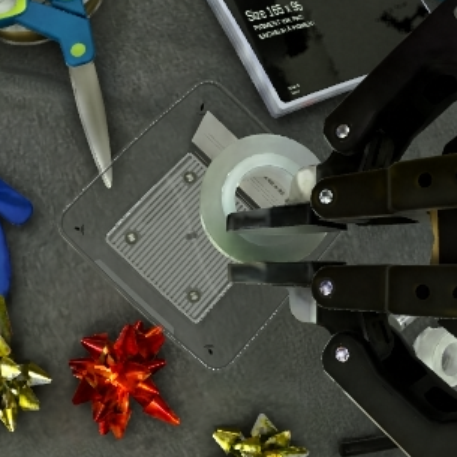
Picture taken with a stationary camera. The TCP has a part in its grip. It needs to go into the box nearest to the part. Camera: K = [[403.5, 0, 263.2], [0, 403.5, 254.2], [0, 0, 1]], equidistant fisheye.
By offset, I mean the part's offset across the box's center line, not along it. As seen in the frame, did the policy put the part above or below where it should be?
Above
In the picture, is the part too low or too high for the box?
It's too high in the picture.
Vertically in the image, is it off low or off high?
High
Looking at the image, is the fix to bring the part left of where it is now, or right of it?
The fix is to bring it left.
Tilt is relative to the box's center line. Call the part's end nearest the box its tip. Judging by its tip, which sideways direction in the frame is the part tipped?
Right
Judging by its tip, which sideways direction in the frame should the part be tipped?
Left
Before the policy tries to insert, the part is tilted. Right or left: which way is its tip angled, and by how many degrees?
Right, 7.0 degrees
